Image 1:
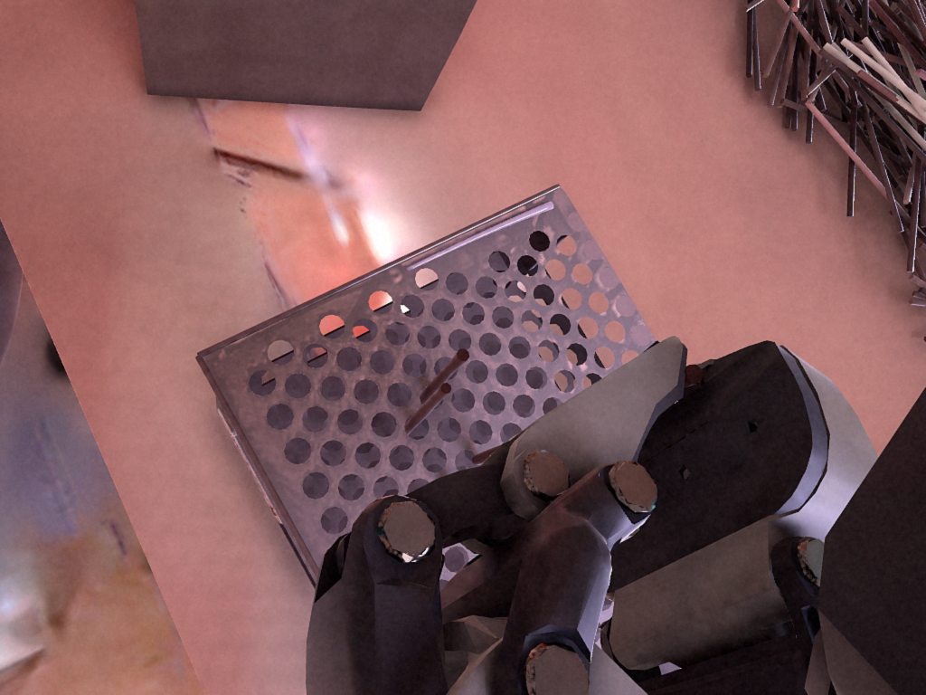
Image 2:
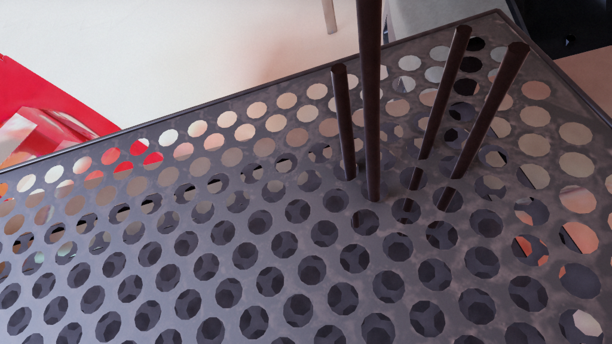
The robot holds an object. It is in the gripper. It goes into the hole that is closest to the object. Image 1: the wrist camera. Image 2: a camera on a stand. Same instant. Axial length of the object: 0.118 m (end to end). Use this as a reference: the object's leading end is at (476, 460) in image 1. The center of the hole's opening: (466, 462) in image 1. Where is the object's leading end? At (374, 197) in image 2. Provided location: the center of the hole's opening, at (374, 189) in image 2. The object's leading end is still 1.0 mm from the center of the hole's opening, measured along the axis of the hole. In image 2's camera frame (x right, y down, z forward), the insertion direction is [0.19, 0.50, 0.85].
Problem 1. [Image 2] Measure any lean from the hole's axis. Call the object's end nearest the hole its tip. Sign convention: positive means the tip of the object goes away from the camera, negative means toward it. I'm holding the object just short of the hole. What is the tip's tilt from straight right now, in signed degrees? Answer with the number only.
1.8
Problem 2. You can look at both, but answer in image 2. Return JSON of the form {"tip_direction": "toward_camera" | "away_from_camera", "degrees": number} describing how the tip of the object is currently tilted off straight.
{"tip_direction": "away_from_camera", "degrees": 1.8}
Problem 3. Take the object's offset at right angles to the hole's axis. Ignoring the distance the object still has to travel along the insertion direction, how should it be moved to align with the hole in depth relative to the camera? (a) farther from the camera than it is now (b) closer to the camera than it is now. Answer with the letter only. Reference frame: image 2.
a
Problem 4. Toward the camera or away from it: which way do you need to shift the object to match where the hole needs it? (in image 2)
Away
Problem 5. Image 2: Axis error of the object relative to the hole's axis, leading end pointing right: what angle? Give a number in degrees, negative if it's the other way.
-0.4
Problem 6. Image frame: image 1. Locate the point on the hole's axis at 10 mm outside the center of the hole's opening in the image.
(476, 458)
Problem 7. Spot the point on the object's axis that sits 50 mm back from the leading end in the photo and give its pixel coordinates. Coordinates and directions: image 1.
(540, 435)
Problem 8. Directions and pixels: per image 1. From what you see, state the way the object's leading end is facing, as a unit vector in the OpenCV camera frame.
[-0.31, 0.27, 0.91]
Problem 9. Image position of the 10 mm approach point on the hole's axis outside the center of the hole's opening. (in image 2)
(373, 172)
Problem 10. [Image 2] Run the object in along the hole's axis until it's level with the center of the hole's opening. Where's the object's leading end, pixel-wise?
(374, 198)
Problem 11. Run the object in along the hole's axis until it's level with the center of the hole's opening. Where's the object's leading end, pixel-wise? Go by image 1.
(475, 460)
